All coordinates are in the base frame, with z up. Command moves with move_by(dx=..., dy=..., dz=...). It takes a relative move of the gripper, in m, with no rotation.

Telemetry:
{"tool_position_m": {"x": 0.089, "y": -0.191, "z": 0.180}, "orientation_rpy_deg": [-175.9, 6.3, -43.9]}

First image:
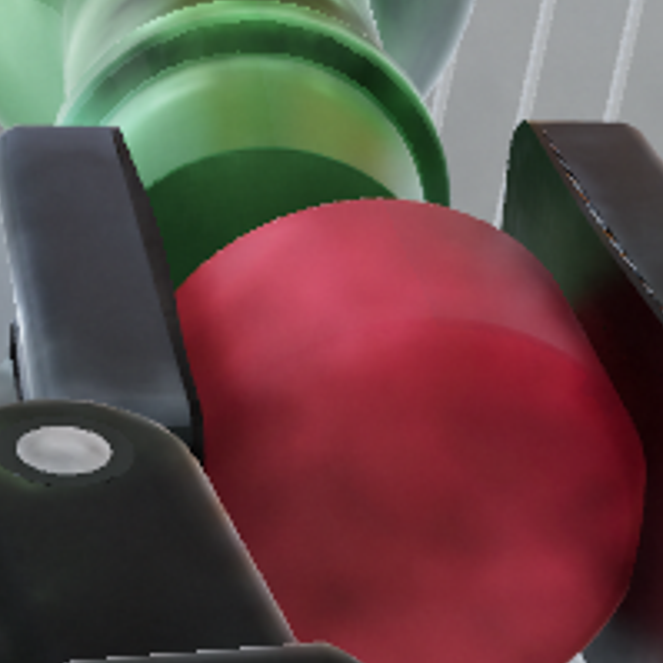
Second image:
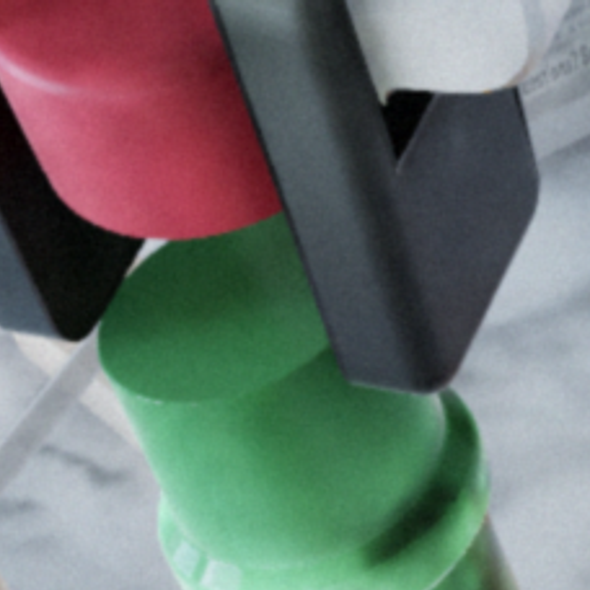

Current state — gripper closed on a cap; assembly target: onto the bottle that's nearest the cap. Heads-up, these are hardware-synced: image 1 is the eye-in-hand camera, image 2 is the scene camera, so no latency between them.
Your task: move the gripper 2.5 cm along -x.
move_by(dx=-0.025, dy=0.000, dz=0.000)

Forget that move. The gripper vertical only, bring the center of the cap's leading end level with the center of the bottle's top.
move_by(dx=0.000, dy=0.000, dz=-0.016)
